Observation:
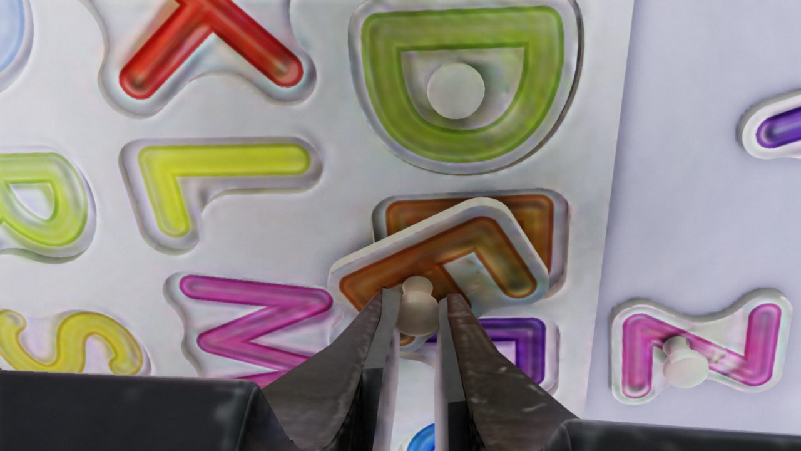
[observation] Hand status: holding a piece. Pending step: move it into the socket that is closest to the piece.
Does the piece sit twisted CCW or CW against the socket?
It sits twisted 27° CCW.

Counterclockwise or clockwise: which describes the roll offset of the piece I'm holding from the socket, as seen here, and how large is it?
Counterclockwise, 27°.

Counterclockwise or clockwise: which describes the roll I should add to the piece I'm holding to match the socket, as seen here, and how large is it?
Clockwise, 27°.

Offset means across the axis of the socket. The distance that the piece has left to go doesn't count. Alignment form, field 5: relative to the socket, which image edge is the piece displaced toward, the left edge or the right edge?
Left edge

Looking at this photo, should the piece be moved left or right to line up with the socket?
It should be moved right.

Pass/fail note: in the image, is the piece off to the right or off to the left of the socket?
Off to the left

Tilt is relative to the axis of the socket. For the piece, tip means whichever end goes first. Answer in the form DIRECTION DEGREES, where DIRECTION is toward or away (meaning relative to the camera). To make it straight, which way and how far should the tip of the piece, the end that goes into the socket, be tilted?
away 6

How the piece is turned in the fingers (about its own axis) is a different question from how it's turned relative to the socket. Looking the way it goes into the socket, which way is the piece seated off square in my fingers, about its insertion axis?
Counterclockwise

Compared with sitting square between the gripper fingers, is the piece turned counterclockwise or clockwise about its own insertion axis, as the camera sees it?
Counterclockwise

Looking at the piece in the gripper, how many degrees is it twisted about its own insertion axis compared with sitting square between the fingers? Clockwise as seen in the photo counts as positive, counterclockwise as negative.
-34°
